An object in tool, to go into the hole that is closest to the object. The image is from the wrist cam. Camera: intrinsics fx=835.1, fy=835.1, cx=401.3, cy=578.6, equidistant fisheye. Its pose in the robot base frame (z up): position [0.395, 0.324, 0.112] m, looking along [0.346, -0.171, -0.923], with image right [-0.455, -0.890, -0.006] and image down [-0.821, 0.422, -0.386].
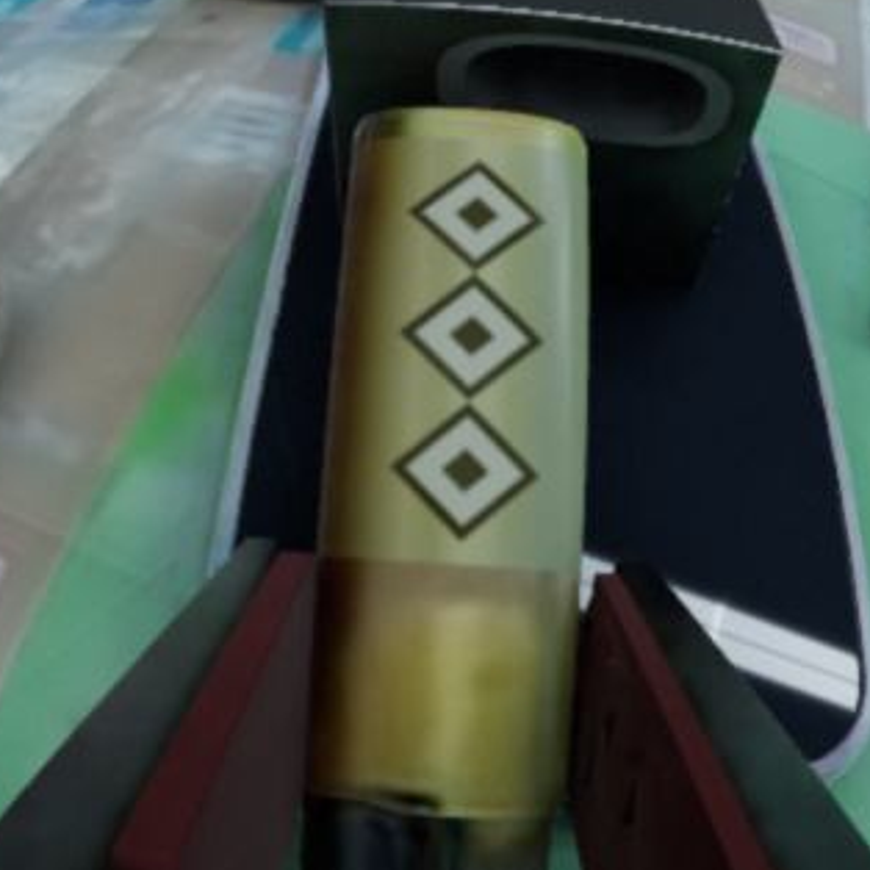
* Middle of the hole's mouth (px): (586, 91)
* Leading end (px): (471, 128)
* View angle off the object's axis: 56 degrees
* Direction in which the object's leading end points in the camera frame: [0.06, -1.00, 0.05]
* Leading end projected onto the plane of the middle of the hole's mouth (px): (472, 94)
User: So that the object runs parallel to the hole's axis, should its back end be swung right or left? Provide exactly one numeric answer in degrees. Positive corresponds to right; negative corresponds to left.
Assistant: 2
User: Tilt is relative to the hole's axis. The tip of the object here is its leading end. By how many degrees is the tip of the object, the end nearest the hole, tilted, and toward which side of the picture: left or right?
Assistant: 2° to the right
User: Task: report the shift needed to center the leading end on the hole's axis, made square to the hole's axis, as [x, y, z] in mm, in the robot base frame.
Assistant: [-6.5, -10.6, 1.9]
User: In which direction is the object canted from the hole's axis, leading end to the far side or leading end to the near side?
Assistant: Near side
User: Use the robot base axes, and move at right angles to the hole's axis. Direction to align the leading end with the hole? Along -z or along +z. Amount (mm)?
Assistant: +z, 2 mm
